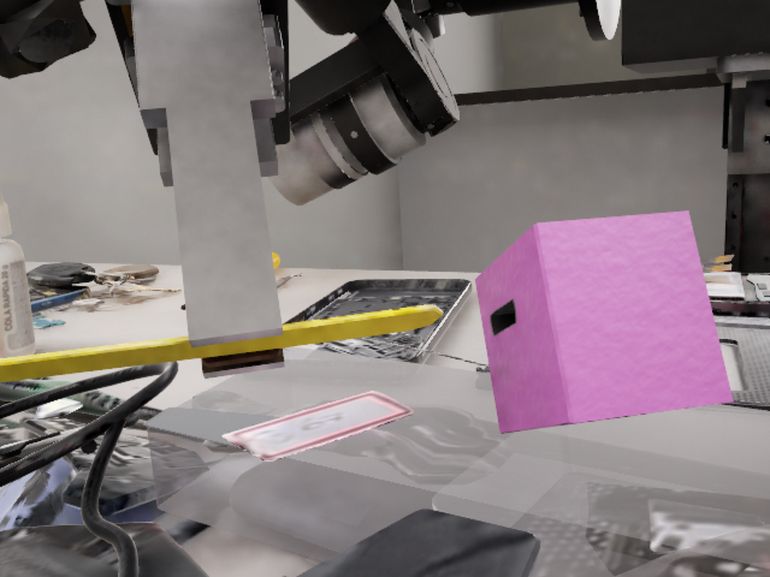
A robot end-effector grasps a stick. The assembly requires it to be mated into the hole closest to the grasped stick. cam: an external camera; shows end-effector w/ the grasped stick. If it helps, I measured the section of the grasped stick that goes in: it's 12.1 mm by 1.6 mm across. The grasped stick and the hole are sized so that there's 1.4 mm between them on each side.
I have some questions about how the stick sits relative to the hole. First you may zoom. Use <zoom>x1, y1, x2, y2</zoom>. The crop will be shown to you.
<zoom>240, 160, 600, 520</zoom>
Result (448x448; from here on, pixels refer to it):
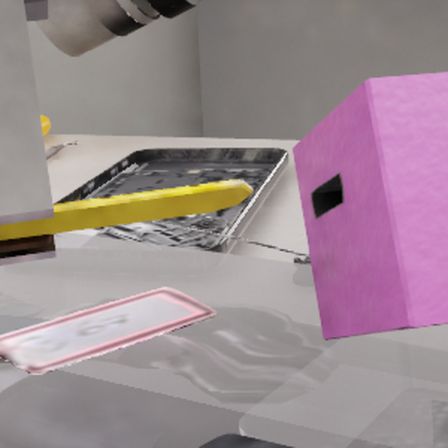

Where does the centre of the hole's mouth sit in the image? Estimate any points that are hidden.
[326, 196]

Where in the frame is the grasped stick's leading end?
[251, 192]

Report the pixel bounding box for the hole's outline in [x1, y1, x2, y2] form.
[312, 175, 342, 217]

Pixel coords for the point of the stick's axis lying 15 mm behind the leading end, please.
[159, 203]

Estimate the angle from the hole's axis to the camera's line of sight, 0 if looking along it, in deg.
71

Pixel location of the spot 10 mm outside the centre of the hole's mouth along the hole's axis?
[267, 202]

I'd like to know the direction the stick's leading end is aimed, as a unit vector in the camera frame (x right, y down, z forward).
[0.98, -0.11, 0.17]

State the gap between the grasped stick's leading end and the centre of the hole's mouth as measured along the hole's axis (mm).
12.0

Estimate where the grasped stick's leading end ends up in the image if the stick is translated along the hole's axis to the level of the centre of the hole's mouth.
[322, 184]

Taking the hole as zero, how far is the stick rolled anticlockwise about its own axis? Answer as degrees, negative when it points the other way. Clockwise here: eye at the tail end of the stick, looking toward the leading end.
8

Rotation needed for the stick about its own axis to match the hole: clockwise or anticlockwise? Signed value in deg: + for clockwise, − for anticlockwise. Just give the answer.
8

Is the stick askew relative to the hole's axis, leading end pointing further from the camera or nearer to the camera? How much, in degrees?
0°

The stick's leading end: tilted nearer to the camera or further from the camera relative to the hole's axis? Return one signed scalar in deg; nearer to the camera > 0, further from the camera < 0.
0

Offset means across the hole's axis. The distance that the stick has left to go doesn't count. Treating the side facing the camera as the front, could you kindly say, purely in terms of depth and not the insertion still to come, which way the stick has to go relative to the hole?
Toward the front

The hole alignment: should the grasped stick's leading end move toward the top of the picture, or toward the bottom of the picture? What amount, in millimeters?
2.0 mm down

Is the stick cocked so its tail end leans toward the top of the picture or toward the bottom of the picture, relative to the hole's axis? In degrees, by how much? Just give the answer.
1° down
